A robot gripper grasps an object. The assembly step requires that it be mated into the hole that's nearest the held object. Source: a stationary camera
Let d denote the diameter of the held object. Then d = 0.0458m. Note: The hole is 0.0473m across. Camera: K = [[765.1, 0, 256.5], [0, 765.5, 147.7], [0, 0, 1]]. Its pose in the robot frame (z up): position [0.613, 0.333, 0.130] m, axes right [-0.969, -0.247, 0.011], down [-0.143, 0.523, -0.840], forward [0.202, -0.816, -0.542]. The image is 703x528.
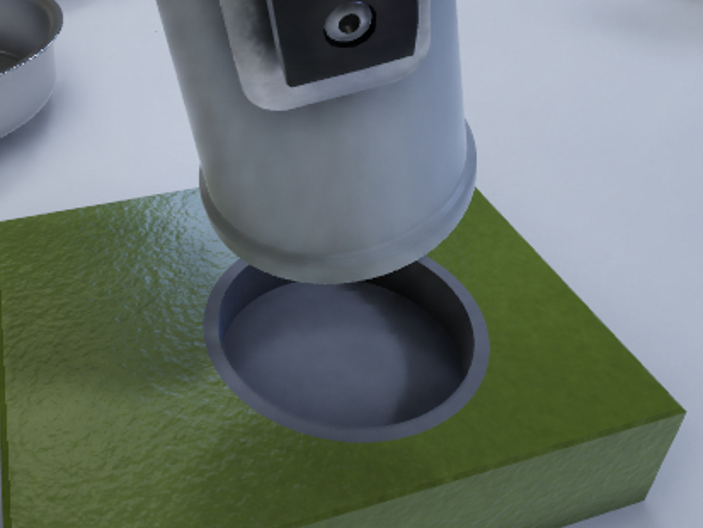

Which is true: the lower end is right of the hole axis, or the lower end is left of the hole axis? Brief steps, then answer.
Lower end at (336, 174), hole at (344, 320)
Gap along the axis ≈ 30.3 mm
Pushed straight in, it lands at (325, 305)
Its miss has a component of 20.2 px left
Scale that way ≈ 5.33 px/mm
Offset = 20.2 / 5.33 = 3.8 mm
=> Left

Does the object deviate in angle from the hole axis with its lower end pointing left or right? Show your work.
Lower end at (336, 174)
10 mm back along its center line: (328, 132)
If it were straight, that would be at (340, 124)
The difference has a component of 10.4 px left
At about 6.21 px/mm, that's 10.4 / 6.21 = 1.7 mm
Its rear end leans asin(1.7 / 10) = 10° that way, so its lower end points right
=> Right

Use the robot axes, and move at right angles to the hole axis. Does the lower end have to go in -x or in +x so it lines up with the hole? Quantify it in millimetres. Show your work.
Move right ≈ 3.8 mm, along [-1.00, -0.10, 0.00]
Move away from the camera ≈ -3.5 mm, along [0.10, -1.00, 0.00]
x: 3.8 × -1.0 + -3.5 × 0.1 = -4.1 mm
=> 4.1 mm -x

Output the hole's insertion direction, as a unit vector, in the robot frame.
[0.00, 0.00, -1.00]

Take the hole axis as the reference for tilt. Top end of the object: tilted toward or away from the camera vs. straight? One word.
toward

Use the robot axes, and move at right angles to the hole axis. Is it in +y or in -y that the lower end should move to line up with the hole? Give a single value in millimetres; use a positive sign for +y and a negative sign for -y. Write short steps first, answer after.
Move right ≈ 3.8 mm, along [-1.00, -0.10, 0.00]
Move away from the camera ≈ -3.5 mm, along [0.10, -1.00, 0.00]
y: 3.8 × -0.1 + -3.5 × -1.0 = 3.1 mm
=> +3.1

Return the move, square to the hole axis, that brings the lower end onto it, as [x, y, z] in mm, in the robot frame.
[-4.1, 3.1, 0.0]

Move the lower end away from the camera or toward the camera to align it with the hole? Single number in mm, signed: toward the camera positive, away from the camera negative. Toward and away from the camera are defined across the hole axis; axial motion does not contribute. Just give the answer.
+3.5

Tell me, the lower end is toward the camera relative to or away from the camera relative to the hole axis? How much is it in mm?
3.5 mm away

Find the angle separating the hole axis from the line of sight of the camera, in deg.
45

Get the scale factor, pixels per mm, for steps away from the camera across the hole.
3.9

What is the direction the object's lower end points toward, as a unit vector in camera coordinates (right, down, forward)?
[0.19, 0.70, 0.69]

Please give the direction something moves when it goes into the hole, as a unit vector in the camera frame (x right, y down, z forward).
[-0.01, 0.84, 0.54]

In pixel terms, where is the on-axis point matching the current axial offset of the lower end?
(357, 188)
